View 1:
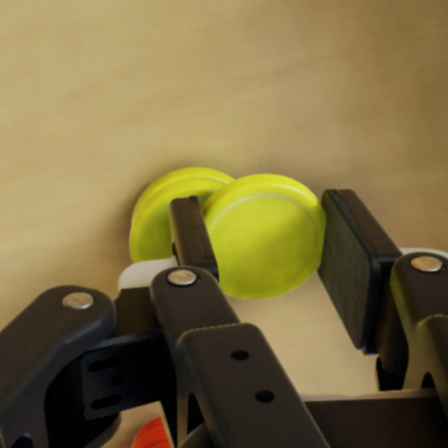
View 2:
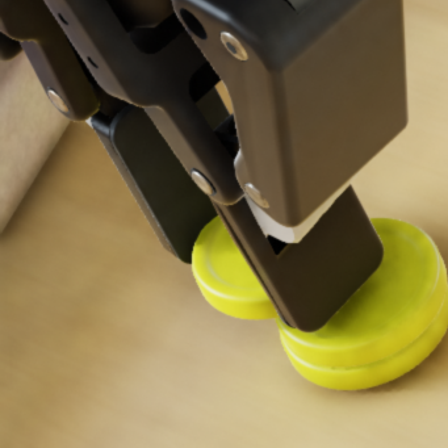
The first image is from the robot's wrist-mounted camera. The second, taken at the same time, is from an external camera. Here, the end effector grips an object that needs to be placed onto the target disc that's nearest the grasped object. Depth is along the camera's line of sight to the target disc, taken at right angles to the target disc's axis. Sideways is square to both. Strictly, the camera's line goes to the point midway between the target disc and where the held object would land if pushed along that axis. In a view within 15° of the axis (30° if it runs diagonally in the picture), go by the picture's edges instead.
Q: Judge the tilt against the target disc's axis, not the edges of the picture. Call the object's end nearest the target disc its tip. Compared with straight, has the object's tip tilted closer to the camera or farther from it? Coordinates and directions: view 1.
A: Closer to the camera.
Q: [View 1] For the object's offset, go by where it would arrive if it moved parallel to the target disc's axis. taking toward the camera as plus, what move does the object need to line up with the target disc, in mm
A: -0.6 mm
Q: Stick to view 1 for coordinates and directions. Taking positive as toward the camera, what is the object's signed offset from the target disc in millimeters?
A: +0.6 mm
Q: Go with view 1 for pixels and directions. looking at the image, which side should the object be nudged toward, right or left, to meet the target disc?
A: left
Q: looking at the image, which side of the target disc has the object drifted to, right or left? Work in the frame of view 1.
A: right
